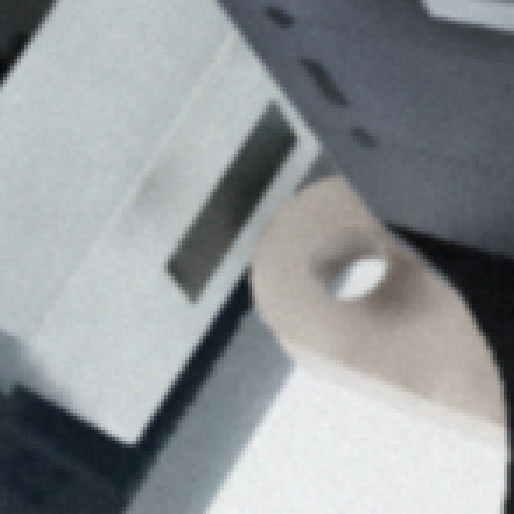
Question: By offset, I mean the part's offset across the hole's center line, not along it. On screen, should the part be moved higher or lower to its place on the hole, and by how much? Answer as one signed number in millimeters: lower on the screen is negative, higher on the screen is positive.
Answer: +1.9 mm
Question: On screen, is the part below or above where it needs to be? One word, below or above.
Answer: below
